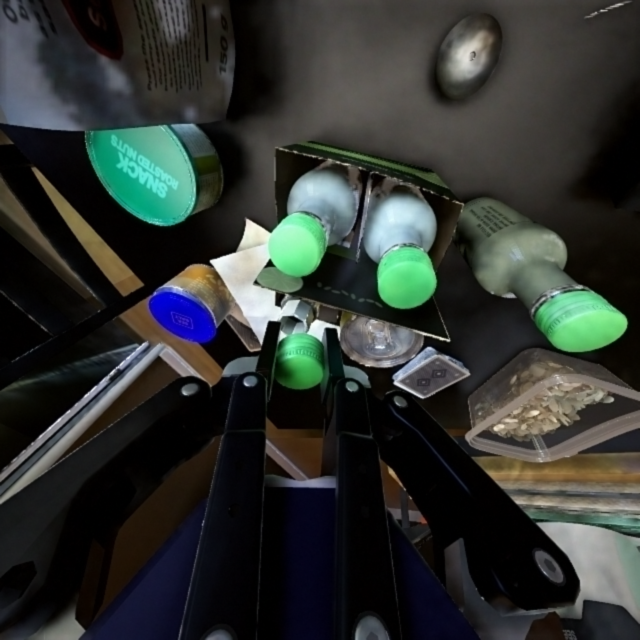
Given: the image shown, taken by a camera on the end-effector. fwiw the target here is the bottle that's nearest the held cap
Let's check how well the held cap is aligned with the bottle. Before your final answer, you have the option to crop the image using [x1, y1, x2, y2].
[260, 290, 370, 400]
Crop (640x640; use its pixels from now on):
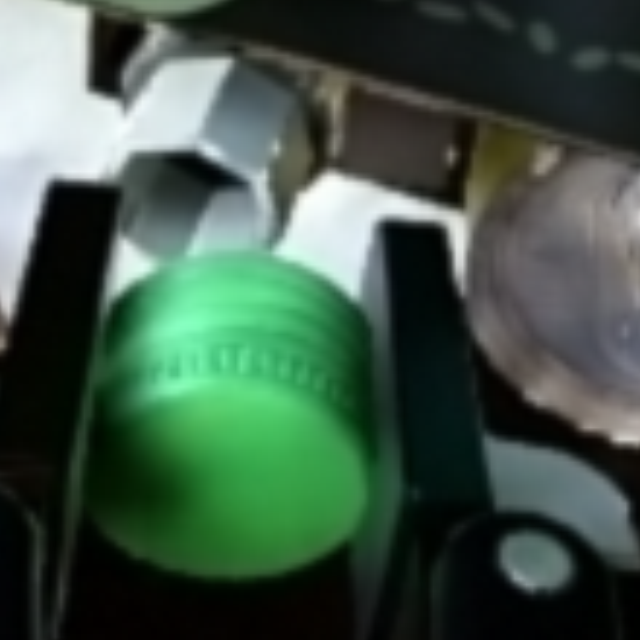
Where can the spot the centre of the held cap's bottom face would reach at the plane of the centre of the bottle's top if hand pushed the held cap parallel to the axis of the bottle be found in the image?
[279, 227]
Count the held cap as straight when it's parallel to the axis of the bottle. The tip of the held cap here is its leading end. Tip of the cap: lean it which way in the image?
Right
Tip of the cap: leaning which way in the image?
Left
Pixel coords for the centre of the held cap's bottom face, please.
[236, 346]
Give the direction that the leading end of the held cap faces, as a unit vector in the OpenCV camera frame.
[-0.03, -0.60, 0.80]
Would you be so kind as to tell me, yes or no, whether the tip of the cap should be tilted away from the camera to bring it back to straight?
No
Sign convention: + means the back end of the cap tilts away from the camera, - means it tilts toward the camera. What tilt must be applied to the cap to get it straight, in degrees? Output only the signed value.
+7
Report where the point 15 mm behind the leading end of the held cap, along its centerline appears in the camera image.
[230, 472]
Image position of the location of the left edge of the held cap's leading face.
[100, 313]
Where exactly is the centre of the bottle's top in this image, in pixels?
[186, 211]
